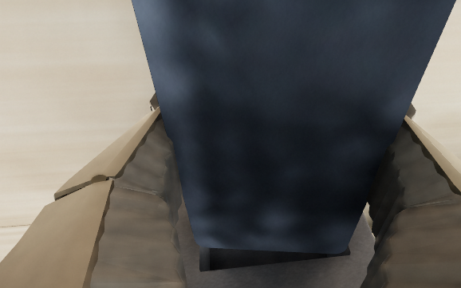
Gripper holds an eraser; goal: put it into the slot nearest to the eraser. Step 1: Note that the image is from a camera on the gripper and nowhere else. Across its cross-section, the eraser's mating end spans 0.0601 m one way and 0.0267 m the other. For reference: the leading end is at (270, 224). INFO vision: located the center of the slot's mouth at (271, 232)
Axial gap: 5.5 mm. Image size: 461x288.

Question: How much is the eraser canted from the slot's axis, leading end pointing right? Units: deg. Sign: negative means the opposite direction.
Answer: -1
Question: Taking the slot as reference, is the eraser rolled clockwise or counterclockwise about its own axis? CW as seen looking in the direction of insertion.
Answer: Clockwise
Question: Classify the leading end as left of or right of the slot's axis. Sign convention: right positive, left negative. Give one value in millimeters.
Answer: -0.6
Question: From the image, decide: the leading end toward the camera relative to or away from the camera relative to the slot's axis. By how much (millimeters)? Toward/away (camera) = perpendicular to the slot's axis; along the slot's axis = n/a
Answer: Away, 0.6 mm
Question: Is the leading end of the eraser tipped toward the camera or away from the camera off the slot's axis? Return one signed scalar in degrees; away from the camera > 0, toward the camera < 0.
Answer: -4
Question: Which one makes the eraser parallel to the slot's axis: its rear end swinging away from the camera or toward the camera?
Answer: Toward
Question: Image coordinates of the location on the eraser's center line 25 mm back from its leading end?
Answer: (273, 183)
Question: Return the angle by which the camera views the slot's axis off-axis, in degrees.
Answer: 30°
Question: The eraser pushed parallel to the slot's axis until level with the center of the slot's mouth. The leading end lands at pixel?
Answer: (269, 230)
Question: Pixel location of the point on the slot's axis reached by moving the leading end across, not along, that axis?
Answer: (271, 225)
